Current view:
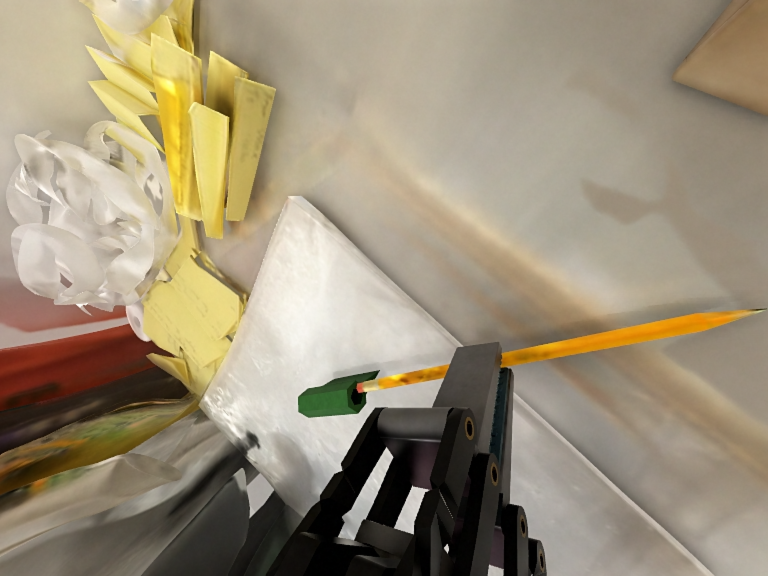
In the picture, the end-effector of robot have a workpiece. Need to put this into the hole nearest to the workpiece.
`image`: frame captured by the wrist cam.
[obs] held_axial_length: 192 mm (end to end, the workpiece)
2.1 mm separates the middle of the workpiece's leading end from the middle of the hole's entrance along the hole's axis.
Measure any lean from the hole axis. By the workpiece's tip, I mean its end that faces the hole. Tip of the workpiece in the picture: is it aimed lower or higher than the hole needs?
lower

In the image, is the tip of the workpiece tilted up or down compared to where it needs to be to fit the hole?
down

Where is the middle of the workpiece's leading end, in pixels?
(358, 388)

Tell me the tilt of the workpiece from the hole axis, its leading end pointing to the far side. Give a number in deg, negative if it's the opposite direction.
-6

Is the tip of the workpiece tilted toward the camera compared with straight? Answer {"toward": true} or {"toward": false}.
{"toward": true}

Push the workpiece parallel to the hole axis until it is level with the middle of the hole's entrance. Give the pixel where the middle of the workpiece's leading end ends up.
(356, 388)

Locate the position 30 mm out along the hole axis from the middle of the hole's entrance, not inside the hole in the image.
(391, 392)

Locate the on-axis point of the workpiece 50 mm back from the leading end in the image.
(423, 375)

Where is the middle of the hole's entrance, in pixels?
(356, 396)

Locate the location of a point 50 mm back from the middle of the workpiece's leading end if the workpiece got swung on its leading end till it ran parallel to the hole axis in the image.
(420, 378)

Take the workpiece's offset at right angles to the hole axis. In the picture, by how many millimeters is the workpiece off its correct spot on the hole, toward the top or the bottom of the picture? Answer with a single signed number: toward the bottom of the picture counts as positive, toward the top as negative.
-5.2 mm

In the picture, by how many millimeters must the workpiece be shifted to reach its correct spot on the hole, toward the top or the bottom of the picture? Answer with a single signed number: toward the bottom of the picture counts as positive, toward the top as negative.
+5.2 mm

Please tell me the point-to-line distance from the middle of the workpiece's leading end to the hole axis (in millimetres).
5.2 mm
